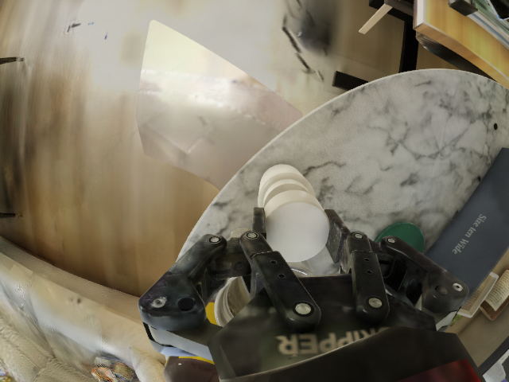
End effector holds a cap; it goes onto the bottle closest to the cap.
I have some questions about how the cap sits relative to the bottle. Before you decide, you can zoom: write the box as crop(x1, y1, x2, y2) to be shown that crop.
crop(220, 160, 350, 290)
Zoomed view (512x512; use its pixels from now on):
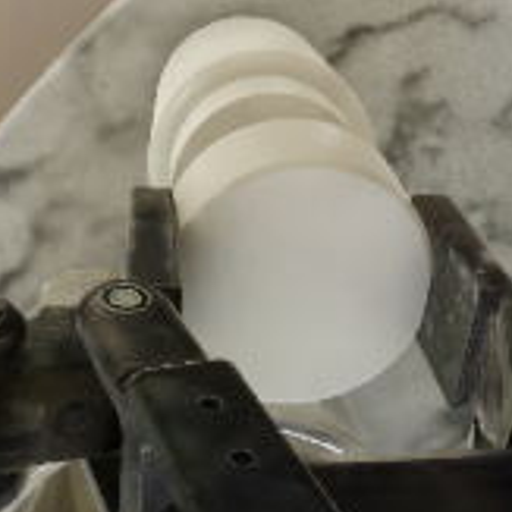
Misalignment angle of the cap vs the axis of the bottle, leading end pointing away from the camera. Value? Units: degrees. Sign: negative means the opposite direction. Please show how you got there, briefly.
If it were straight, the cap would be seen about 20° from end-on
It's seen about 29° from end-on
Its tail end leans 29 - 20 = 9° away from the camera, so its leading end points toward the camera
=> -9
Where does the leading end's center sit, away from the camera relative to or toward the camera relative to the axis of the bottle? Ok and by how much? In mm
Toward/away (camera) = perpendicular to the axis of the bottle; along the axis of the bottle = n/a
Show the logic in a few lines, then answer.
Leading end at (286, 239), bottle at (273, 196)
Gap along the axis ≈ 18.8 mm
Pushed straight on, it lands at (277, 208)
Its miss has a component of 12.6 px away from the camera
Scale that way ≈ 4.83 px/mm
Offset = 12.6 / 4.83 = 2.6 mm
=> 2.6 mm away
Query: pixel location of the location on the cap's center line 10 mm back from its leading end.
(295, 265)
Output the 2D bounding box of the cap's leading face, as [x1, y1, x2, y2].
[159, 117, 407, 346]
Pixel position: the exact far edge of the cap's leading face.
(316, 340)
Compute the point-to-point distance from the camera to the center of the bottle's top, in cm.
19.2 cm
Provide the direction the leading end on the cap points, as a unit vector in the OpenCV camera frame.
[-0.01, -0.35, 0.94]
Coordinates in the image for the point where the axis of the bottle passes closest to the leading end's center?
(282, 226)
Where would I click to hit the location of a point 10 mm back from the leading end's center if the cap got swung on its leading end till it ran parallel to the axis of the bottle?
(292, 258)
